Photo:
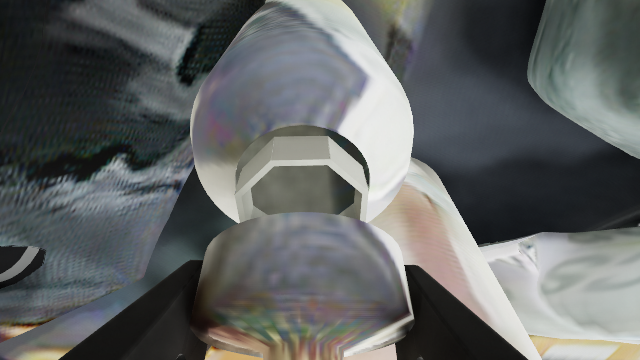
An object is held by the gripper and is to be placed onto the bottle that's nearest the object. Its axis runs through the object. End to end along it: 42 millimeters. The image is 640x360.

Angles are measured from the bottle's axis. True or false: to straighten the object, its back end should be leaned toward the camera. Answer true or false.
true
